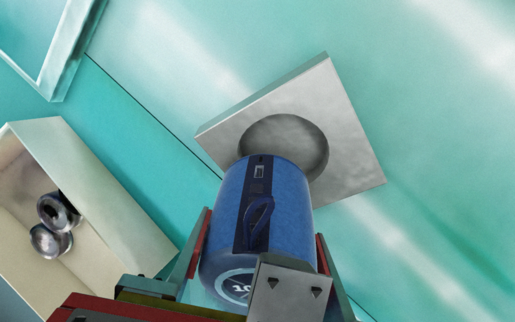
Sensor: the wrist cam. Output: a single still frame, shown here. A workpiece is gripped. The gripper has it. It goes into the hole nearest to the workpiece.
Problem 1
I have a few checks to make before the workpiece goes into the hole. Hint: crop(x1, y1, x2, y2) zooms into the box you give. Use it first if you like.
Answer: crop(160, 102, 380, 322)
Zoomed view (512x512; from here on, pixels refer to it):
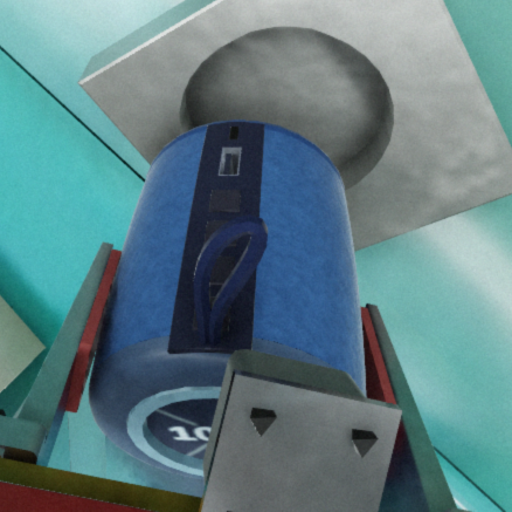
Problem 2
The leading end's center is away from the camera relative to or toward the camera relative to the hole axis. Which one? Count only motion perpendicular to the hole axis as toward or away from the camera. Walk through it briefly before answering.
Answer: Leading end at (244, 196), hole at (284, 125)
Gap along the axis ≈ 8.0 mm
Pushed straight in, it lands at (245, 182)
Its miss has a component of 58.6 px away from the camera
Scale that way ≈ 2.13 px/mm
Offset = 58.6 / 2.13 = 27.5 mm
So: away
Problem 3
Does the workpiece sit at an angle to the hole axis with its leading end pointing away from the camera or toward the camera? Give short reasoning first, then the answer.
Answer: Leading end at (244, 196)
50 mm back along its center line: (234, 310)
If it were straight, that would be at (235, 304)
The difference has a component of 6.0 px away from the camera
At about 2.08 px/mm, that's 6.0 / 2.08 = 2.9 mm
Its tail end leans asin(2.9 / 50) = 3° that way, so its leading end points toward the camera
So: toward
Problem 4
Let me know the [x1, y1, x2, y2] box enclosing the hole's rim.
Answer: [180, 26, 393, 205]
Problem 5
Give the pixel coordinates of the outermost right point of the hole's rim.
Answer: (393, 129)
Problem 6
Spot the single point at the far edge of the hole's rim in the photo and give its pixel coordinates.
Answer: (279, 205)
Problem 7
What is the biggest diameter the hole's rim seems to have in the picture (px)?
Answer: 214 px
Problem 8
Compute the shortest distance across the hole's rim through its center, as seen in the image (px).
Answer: 178 px
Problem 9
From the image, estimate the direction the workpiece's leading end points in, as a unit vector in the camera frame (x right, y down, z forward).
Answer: [0.08, -0.63, 0.77]
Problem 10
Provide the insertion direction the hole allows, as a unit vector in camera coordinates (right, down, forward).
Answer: [0.08, -0.58, 0.81]
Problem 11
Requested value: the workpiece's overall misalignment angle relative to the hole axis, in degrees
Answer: 3°
